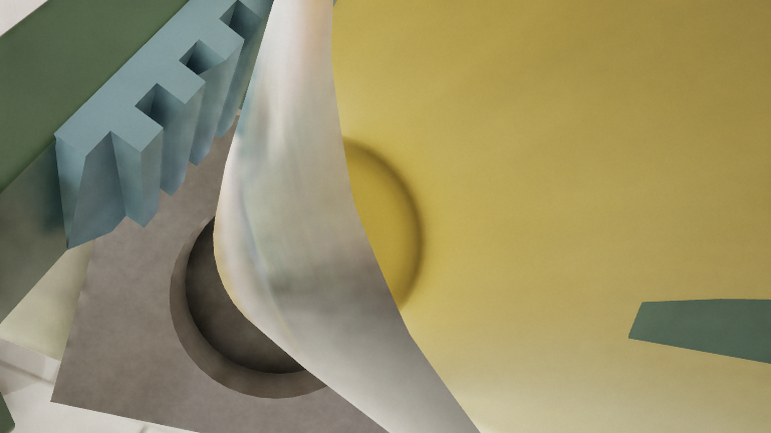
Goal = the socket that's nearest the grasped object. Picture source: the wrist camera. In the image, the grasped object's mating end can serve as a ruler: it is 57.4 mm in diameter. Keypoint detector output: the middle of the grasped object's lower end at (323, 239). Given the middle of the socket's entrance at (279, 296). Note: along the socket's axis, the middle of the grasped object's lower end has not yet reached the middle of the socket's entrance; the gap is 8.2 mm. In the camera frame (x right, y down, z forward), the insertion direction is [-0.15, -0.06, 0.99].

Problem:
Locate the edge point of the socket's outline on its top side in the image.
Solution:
(278, 190)

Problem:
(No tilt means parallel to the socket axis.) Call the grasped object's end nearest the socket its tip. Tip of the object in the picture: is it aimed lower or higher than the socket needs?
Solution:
lower

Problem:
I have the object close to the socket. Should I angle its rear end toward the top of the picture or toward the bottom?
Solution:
Bottom

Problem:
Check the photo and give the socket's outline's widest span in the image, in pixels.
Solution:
214 px

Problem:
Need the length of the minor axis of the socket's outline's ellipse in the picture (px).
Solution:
205 px

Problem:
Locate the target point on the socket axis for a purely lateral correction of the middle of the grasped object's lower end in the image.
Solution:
(278, 302)

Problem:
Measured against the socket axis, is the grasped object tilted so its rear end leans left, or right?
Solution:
Right

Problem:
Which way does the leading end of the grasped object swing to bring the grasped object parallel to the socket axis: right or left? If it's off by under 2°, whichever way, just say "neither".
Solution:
Right

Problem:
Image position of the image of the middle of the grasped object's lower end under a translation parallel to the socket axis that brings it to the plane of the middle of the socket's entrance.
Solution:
(322, 236)

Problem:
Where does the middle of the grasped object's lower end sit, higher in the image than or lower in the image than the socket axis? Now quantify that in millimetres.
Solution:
Higher, 16.9 mm

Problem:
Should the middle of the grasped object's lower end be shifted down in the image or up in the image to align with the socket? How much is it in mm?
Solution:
Down, 16.9 mm

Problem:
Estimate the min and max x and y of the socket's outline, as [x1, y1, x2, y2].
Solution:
[169, 192, 383, 397]

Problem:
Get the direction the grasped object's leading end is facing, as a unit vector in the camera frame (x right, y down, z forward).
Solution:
[-0.33, 0.10, 0.94]

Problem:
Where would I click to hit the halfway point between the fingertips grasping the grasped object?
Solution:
(594, 52)
